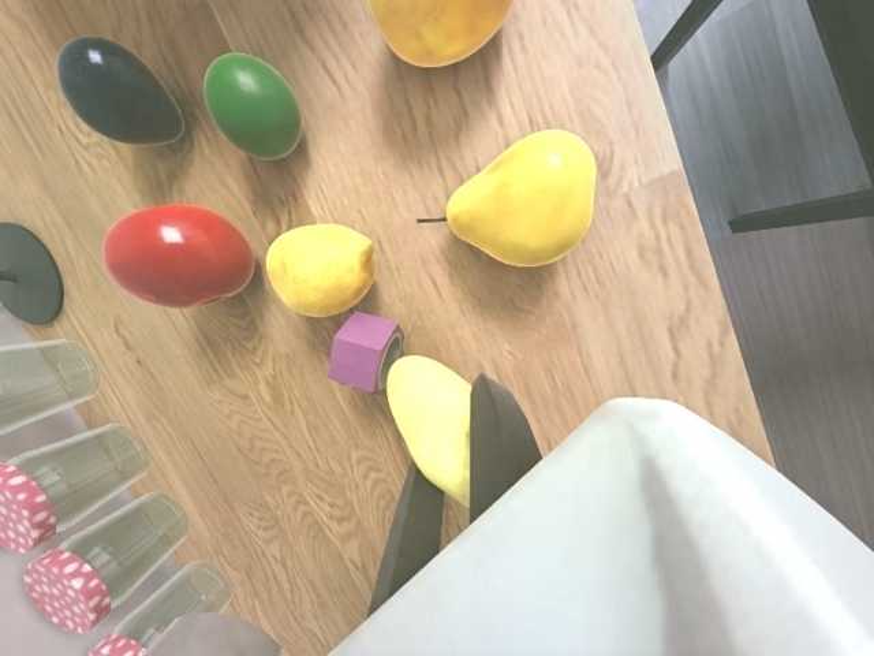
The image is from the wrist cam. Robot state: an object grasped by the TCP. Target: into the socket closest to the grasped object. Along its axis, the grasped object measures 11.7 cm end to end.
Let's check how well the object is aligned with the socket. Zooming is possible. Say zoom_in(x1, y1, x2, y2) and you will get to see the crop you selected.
zoom_in(350, 310, 550, 510)
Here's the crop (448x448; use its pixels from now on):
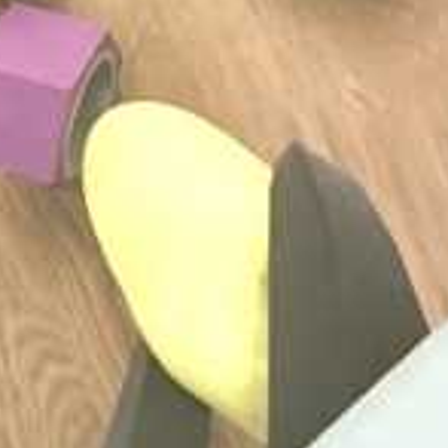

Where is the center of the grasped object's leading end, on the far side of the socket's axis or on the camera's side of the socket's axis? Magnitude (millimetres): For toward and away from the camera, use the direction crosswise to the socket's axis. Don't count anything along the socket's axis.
Unclear from this view: somewhere between 9.0 mm to the camera's side and 7.0 mm to the far side. I'd look again from closer, or from another side.

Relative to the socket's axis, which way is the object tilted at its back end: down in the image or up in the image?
down

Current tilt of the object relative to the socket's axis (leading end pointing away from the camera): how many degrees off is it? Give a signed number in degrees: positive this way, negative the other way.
+13

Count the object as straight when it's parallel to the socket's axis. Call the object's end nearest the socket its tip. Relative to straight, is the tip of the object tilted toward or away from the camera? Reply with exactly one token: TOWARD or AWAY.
AWAY
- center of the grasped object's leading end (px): (105, 118)
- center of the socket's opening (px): (91, 113)
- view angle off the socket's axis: 75 degrees
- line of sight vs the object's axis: 67 degrees
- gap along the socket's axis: 6.0 mm
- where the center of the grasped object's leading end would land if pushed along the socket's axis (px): (88, 112)
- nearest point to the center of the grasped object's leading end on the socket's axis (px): (108, 118)
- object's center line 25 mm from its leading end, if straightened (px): (179, 139)
